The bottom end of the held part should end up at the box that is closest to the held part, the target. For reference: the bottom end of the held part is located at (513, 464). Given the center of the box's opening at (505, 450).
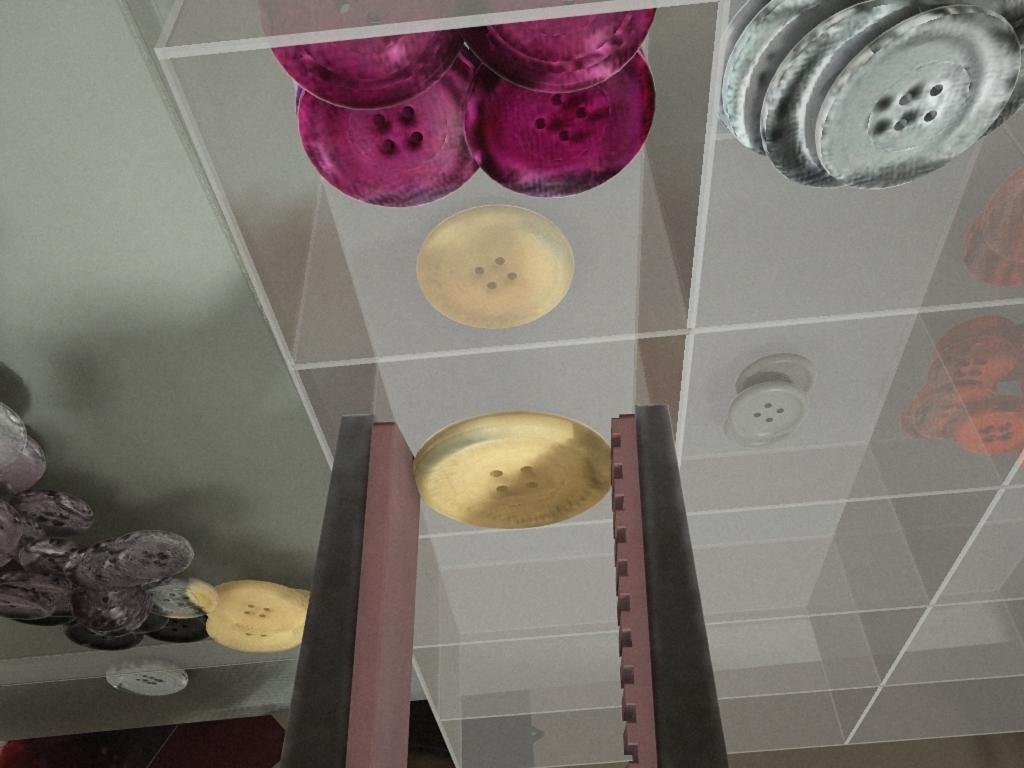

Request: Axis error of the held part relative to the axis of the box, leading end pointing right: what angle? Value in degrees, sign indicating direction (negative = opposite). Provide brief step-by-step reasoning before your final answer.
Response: Leading end at (513, 464)
10 mm back along its center line: (516, 525)
If it were straight, that would be at (517, 522)
The difference has a component of 1.3 px left
At about 7.1 px/mm, that's 1.3 / 7.1 = 0.2 mm
Its tail end leans asin(0.2 / 10) = 1° that way, so its leading end points right
So: 1
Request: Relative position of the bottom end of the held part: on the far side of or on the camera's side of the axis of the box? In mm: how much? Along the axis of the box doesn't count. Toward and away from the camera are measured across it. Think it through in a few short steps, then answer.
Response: Leading end at (513, 464), box at (505, 450)
Gap along the axis ≈ 8.2 mm
Pushed straight in, it lands at (511, 421)
Its miss has a component of 29.2 px towards the camera
Scale that way ≈ 3.85 px/mm
Offset = 29.2 / 3.85 = 7.6 mm
So: 7.6 mm to the camera's side
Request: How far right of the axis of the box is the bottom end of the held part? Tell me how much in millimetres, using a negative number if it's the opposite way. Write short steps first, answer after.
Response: Leading end at (513, 464), box at (505, 450)
Gap along the axis ≈ 8.2 mm
Pushed straight in, it lands at (511, 421)
Its miss has a component of 7.8 px right
Scale that way ≈ 6.36 px/mm
Offset = 7.8 / 6.36 = 1.2 mm
So: 1.2
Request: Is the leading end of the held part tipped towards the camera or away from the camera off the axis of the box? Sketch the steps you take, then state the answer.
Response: If it were straight, the held part would be seen about 55° from end-on
It's seen about 58° from end-on
Its tail end leans 58 - 55 = 3° away from the camera, so its leading end points towards the camera
So: Towards
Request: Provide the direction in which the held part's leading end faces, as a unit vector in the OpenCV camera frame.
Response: [-0.03, -0.80, 0.60]
